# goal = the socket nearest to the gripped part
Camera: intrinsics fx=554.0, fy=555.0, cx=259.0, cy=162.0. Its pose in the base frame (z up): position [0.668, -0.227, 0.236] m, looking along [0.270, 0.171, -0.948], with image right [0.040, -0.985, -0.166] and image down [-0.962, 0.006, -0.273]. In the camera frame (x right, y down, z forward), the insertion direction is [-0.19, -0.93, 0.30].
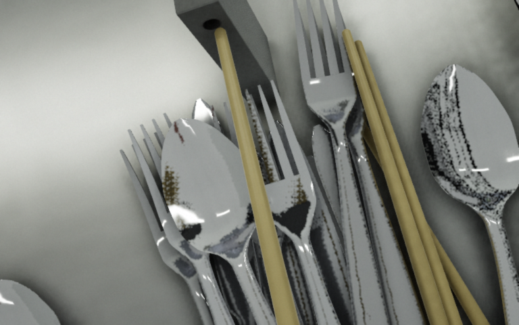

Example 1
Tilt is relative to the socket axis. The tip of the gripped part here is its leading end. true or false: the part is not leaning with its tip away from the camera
false
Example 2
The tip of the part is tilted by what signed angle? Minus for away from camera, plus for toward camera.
-2°
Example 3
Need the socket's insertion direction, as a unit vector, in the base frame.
[0.97, 0.23, 0.00]
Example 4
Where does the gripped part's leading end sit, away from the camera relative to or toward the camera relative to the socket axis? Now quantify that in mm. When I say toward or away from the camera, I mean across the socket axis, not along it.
Away, 1.6 mm
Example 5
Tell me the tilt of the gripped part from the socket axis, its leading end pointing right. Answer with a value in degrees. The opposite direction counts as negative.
-2
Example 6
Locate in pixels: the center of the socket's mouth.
x=211, y=24
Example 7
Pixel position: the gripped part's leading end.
x=219, y=29
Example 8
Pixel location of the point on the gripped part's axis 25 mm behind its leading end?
x=234, y=94
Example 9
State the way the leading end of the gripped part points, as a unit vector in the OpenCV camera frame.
[-0.22, -0.92, 0.33]
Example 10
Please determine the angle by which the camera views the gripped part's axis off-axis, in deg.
57 degrees
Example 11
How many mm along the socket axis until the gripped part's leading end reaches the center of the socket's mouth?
1.5 mm
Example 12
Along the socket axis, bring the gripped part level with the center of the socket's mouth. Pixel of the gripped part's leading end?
x=218, y=25
